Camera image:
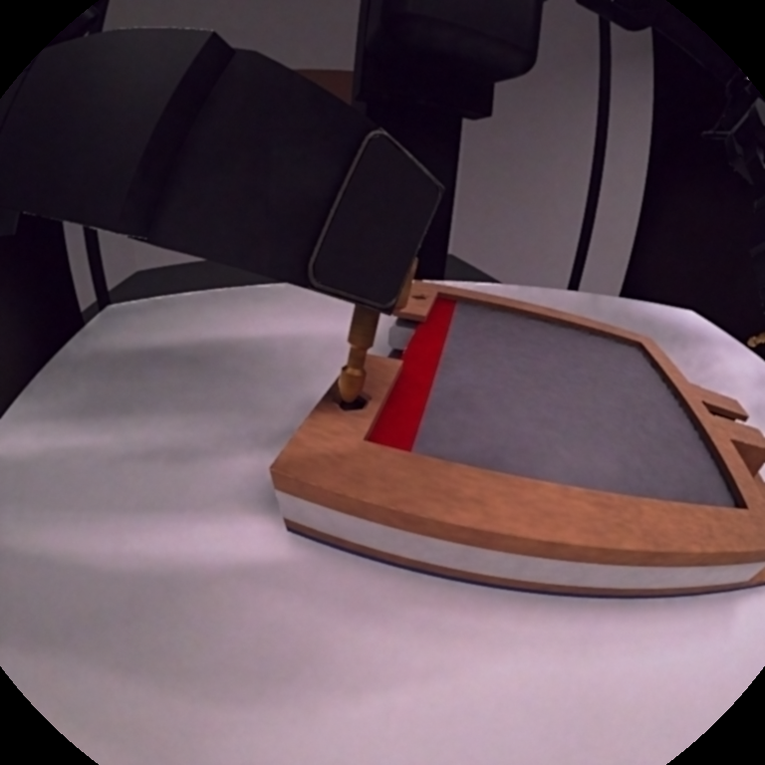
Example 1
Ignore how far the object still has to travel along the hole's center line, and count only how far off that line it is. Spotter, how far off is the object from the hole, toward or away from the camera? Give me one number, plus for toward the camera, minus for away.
+3.8 mm
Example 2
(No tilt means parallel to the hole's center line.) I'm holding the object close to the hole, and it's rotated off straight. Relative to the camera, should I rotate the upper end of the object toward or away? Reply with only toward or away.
toward
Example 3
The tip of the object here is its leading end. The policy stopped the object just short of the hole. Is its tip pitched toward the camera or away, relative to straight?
Its tip is pitched toward the camera.
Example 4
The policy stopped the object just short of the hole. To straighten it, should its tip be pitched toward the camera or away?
Its tip should be pitched away from the camera.
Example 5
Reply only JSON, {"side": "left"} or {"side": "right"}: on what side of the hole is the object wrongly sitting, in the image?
{"side": "left"}
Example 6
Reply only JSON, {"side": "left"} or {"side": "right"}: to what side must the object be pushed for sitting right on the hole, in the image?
{"side": "right"}
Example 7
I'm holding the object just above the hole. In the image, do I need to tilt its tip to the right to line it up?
Yes
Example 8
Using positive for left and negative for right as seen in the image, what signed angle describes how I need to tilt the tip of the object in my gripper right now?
-11°
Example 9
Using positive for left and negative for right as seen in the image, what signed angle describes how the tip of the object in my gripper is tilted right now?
11°
